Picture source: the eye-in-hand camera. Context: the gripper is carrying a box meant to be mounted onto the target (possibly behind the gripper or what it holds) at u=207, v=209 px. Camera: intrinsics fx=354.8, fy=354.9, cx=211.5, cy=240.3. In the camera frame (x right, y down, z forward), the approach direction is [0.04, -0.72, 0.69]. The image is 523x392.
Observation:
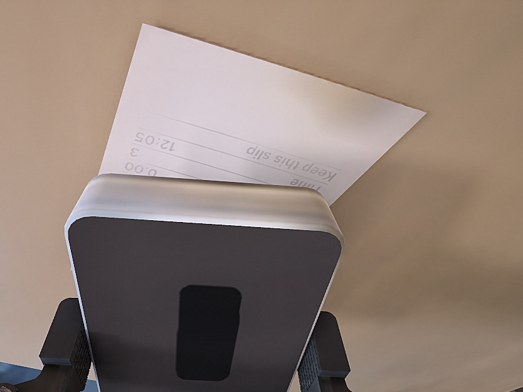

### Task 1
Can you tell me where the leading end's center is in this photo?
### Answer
(198, 305)
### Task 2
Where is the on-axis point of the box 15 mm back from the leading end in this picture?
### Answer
(197, 345)
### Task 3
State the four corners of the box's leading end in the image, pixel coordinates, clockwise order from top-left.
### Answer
(82, 169), (332, 187), (267, 385), (115, 379)
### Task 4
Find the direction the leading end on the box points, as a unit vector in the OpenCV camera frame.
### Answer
[0.00, -0.61, 0.79]
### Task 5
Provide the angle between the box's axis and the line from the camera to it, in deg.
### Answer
48.0°
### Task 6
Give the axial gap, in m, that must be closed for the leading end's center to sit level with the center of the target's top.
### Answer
0.0386 m
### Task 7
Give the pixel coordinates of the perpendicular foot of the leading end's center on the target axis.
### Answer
(201, 294)
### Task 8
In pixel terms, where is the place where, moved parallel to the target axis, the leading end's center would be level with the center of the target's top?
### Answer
(205, 220)
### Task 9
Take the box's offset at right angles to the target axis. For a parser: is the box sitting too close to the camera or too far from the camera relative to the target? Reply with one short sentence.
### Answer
It is too far from the camera.
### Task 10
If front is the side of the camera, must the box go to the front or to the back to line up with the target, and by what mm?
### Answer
To the front, 6.0 mm.
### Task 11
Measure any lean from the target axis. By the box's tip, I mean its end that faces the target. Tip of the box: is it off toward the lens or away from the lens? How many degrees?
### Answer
Away from the lens, 8.7°
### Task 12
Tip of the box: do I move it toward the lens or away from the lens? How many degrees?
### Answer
Toward the lens, 8.7°
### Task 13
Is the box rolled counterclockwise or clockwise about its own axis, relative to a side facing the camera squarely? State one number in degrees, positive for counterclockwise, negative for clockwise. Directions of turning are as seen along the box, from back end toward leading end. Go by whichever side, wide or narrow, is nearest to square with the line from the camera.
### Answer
-1.9
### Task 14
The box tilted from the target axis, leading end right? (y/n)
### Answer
no
